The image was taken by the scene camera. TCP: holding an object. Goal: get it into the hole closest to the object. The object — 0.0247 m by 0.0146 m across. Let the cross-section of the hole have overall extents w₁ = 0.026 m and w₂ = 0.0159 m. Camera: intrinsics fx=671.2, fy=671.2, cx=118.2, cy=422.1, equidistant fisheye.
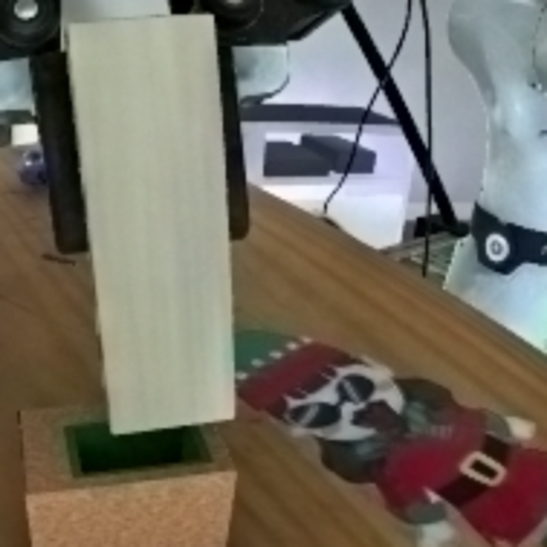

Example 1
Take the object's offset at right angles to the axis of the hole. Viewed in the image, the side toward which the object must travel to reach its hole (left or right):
Left

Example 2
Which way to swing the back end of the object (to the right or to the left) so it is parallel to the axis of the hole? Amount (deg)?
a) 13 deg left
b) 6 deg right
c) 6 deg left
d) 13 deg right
b

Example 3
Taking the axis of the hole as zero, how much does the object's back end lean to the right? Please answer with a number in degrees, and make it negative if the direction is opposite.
-6

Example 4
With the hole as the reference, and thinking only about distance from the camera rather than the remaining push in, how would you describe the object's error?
Closer to the camera than the target

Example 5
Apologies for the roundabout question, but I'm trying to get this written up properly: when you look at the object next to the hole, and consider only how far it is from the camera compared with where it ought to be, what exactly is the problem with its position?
It's too close to the camera

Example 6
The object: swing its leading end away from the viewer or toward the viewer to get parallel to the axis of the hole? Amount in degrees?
10 deg away

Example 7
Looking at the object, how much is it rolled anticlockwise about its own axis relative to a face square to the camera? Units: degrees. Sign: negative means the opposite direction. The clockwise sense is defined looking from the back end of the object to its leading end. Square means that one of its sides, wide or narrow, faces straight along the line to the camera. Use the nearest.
8
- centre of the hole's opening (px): (136, 443)
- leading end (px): (168, 412)
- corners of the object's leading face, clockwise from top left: (104, 405), (218, 390), (236, 420), (111, 437)
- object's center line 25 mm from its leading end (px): (159, 293)
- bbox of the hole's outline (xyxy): [73, 416, 202, 474]
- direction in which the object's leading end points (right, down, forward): [0.10, 0.89, 0.45]
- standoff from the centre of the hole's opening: 12.1 mm
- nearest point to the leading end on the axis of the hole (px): (136, 398)
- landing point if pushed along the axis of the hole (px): (166, 458)
